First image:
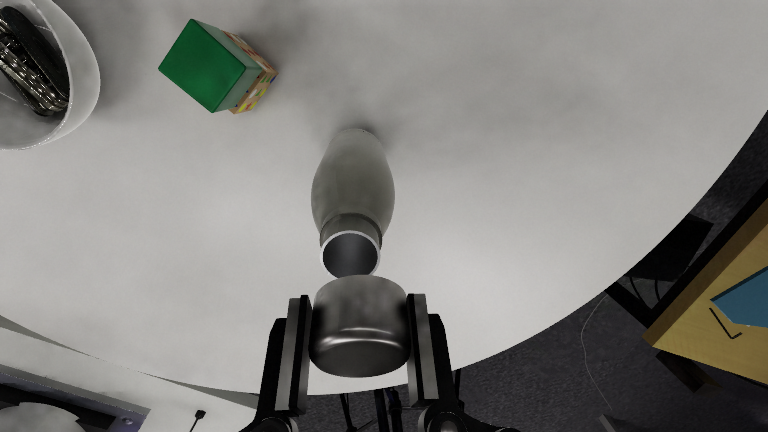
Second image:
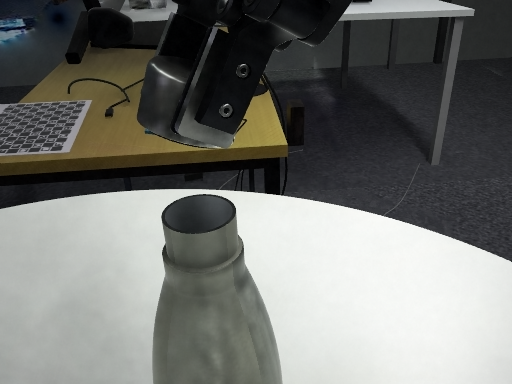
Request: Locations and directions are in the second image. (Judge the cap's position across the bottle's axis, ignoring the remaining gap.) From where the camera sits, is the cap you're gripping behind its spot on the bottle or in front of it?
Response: Behind

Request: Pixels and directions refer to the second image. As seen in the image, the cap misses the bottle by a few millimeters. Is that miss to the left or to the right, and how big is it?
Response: To the left, 1.9 mm

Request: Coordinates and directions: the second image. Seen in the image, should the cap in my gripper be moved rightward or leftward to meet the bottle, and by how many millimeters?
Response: Rightward, 1.9 mm

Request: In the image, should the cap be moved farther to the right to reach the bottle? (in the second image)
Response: Yes

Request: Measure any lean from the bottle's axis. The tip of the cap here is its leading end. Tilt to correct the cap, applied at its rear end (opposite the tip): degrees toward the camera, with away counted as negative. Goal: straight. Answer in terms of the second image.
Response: 6°

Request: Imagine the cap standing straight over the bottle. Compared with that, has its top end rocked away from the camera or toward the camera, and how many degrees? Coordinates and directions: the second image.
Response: Away from the camera, 6 degrees.

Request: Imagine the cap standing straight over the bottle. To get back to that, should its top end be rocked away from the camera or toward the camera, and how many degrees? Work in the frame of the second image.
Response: Toward the camera, 6 degrees.

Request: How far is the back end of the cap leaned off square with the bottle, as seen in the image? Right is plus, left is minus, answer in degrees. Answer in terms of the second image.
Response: 19°
